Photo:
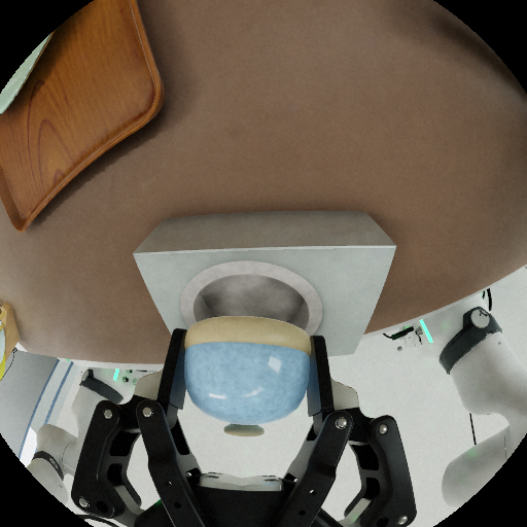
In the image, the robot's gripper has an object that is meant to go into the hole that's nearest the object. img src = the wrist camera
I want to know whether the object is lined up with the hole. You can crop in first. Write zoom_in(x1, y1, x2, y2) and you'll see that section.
zoom_in(90, 200, 340, 450)
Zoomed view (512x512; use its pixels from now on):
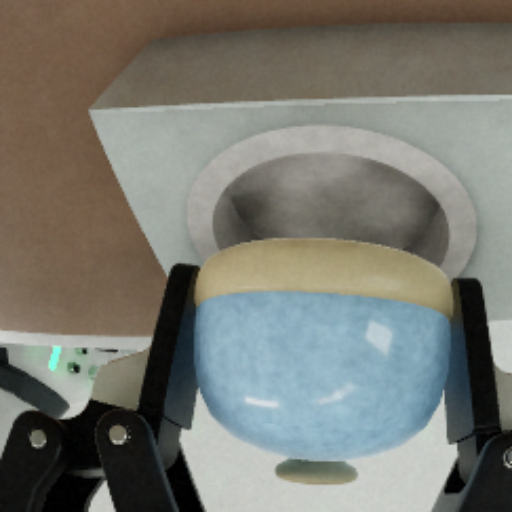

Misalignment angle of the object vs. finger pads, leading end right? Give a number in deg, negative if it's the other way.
0

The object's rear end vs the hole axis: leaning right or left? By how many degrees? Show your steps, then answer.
Leading end at [324, 283]
50 mm back along its center line: [316, 477]
If it were straight, that would be at [309, 475]
The difference has a component of 7.0 px right
At about 4.7 px/mm, that's 7.0 / 4.7 = 1.5 mm
Its rear end leans asin(1.5 / 50) = 2° that way, so its leading end points left
Answer: Right, 2°

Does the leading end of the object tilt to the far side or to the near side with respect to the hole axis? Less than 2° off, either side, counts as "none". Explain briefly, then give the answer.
If it were straight, the object would be seen about 55° from end-on
It's seen about 72° from end-on
Its rear end leans 72 - 55 = 17° to the far side, so its leading end points to the near side
Answer: Near side

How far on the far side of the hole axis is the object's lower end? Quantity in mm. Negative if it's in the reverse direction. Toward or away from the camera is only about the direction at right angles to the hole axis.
0.2

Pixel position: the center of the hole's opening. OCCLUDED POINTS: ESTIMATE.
[329, 246]

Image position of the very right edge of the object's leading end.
[443, 286]

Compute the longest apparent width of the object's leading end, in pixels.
243 px

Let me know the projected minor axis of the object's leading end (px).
76 px

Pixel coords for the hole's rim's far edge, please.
[324, 308]

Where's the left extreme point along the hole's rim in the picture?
[213, 233]

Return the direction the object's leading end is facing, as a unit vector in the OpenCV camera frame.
[0.02, -0.79, 0.61]

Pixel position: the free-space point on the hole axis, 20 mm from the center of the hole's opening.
[324, 307]

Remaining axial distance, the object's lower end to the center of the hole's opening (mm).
12.5 mm

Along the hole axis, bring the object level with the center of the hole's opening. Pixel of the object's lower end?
[328, 246]
